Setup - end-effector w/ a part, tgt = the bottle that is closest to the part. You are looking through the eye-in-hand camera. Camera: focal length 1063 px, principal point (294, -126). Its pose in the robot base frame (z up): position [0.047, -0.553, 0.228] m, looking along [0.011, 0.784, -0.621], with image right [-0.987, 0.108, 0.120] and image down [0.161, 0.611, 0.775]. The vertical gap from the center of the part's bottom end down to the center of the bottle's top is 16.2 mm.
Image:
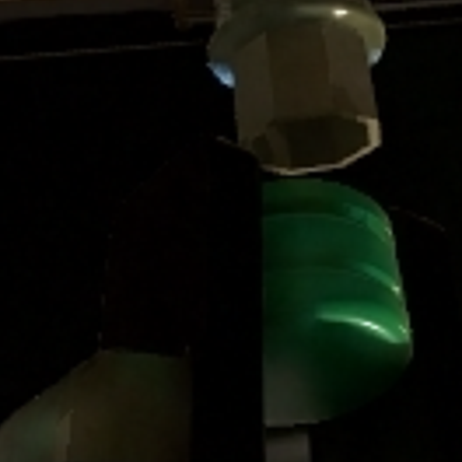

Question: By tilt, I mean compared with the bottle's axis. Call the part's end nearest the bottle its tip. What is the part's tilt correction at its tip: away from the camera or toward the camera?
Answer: The tip needs 14° toward the camera.
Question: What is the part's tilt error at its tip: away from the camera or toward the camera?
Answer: The tip is off by 14° away from the camera.
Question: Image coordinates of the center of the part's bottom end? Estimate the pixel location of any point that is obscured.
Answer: (287, 242)
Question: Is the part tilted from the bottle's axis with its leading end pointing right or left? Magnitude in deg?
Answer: 0°
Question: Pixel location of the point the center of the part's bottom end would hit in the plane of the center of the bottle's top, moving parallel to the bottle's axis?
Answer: (273, 121)
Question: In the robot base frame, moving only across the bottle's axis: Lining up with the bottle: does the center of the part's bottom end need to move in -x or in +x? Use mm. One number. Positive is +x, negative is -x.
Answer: -4
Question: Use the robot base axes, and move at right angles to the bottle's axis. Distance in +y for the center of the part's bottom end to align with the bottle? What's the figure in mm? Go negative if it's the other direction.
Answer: 9
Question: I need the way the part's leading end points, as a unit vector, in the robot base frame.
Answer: [0.01, 0.24, -0.97]
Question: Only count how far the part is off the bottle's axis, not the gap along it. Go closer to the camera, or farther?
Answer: Farther.
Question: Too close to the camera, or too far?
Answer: Too close.
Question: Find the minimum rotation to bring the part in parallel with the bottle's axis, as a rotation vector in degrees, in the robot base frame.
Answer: [-14, 0, 0]
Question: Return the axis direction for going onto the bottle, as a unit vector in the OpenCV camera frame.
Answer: [-0.12, -0.77, 0.62]
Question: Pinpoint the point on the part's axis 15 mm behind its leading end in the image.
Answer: (299, 359)
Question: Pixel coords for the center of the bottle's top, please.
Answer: (310, 143)
